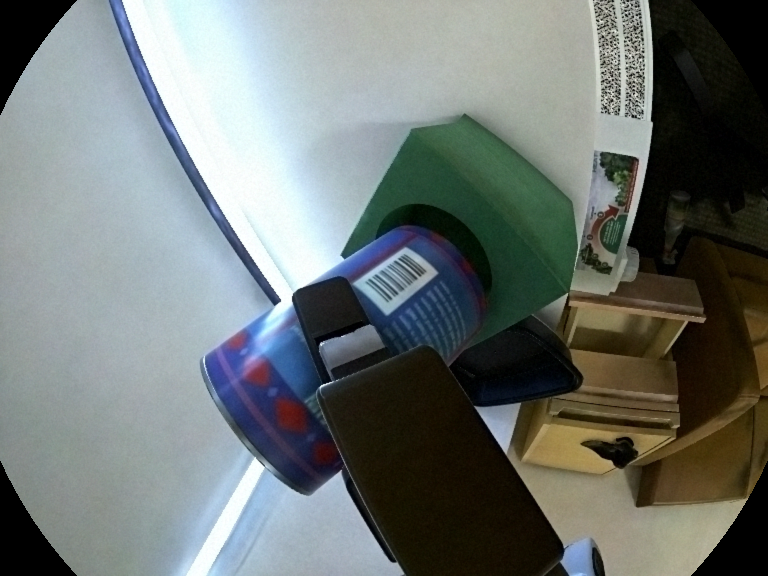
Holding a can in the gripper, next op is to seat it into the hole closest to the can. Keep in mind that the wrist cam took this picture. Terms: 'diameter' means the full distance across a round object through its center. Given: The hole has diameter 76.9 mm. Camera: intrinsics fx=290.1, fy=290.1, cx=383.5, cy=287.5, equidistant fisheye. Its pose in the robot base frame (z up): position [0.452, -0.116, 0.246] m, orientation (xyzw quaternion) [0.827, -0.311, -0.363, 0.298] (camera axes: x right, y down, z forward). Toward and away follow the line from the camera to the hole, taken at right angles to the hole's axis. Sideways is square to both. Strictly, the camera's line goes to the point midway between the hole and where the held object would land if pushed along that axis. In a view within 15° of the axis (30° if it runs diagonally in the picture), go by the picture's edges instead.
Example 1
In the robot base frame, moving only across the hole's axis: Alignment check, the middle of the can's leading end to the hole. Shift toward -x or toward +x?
-x
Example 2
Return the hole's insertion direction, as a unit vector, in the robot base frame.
[0.00, -0.29, -0.96]
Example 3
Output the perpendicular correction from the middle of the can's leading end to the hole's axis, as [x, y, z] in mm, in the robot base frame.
[-1.9, 7.1, -2.2]
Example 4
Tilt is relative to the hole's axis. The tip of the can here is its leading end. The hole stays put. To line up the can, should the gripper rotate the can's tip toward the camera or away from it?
Rotate the tip 10° away from the camera.
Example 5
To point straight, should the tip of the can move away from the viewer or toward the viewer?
away
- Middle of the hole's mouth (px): [427, 269]
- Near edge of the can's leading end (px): [464, 253]
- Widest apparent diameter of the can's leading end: 133 px
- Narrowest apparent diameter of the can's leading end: 78 px
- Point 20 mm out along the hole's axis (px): [408, 286]
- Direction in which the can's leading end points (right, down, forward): [0.71, -0.53, 0.46]
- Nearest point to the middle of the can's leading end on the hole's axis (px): [420, 275]
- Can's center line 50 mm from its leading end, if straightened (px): [372, 342]
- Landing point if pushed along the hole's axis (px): [437, 278]
